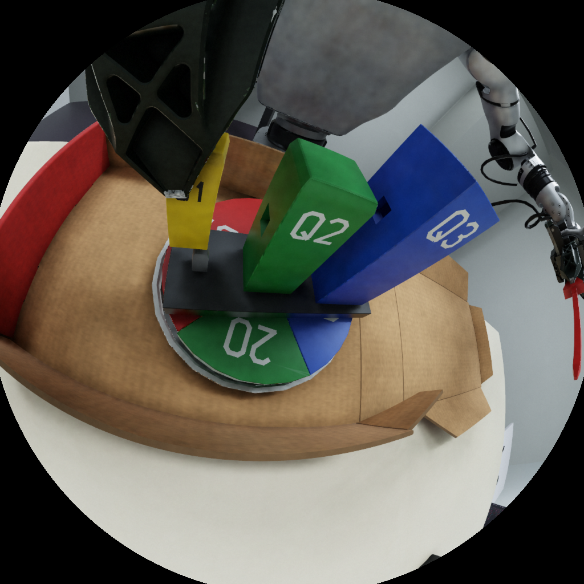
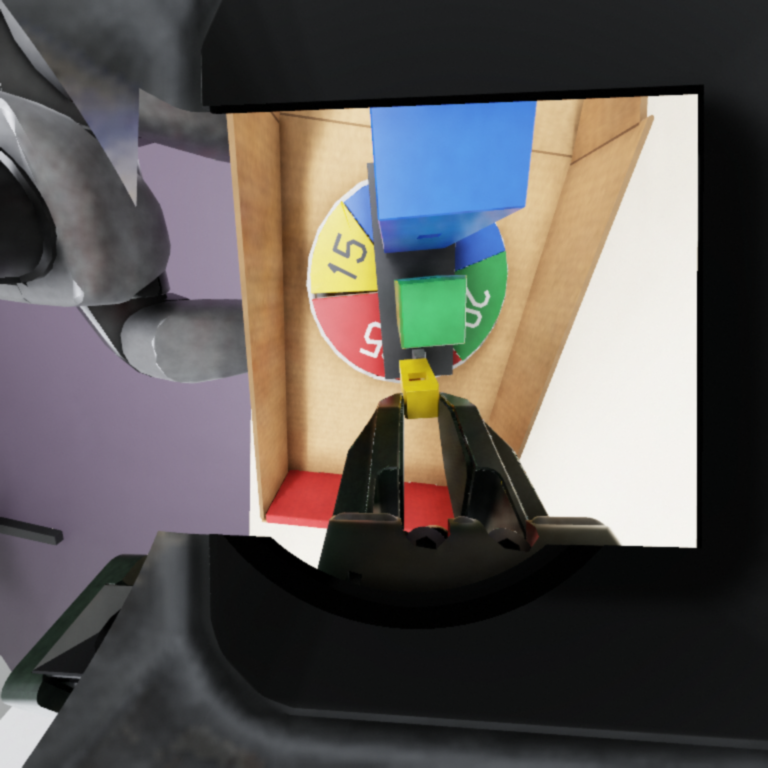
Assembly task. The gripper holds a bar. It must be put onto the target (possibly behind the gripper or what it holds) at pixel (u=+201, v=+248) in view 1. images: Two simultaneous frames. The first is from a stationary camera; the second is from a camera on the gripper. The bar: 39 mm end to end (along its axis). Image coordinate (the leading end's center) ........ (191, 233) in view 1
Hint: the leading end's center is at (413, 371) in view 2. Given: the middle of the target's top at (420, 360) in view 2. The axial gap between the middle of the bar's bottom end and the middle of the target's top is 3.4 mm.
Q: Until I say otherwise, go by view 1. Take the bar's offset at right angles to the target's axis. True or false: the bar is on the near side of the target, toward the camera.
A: False
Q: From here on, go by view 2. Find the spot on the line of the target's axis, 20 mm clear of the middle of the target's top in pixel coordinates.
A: (425, 373)
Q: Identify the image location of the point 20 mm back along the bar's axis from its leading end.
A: (417, 386)
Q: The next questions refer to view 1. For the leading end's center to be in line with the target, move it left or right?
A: right
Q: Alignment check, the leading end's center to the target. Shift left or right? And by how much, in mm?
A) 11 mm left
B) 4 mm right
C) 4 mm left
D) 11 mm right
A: B
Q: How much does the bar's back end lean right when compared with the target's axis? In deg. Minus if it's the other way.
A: 0
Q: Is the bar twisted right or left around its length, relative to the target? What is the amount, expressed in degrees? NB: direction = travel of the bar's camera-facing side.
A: 0 deg
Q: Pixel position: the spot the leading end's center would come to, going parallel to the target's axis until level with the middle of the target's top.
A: (190, 238)
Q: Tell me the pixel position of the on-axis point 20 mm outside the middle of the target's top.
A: (205, 211)
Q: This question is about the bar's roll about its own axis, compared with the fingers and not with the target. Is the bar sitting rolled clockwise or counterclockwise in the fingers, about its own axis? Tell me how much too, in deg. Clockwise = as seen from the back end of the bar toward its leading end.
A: 2 deg counterclockwise
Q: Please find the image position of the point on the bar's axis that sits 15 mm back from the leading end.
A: (192, 204)
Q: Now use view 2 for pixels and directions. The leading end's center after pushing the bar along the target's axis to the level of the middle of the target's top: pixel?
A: (412, 369)
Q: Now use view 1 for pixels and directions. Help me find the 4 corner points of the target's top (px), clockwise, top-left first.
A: (194, 241), (209, 243), (208, 255), (192, 254)
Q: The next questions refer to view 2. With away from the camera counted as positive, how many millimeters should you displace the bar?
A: -4 mm
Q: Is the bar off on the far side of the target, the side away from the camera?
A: Yes
